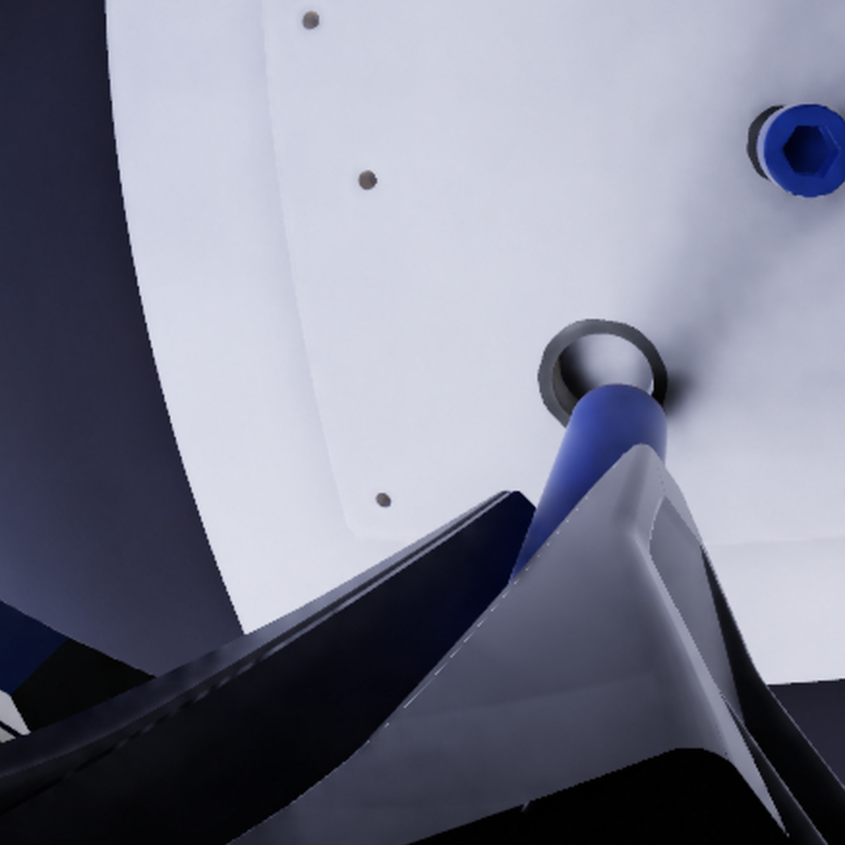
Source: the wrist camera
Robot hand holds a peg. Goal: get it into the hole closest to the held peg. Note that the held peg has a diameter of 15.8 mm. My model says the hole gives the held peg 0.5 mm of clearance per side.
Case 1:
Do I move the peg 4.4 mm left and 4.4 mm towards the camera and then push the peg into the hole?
Yes. It's already straight, so go ahead.
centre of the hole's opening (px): [602, 382]
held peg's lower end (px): [619, 427]
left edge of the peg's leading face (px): [571, 416]
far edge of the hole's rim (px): [592, 427]
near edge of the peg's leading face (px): [629, 383]
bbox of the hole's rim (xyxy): [551, 333, 653, 428]
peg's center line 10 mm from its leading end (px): [612, 456]
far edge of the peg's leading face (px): [608, 469]
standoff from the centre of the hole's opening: 6.5 mm
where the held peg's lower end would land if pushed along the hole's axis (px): [622, 411]
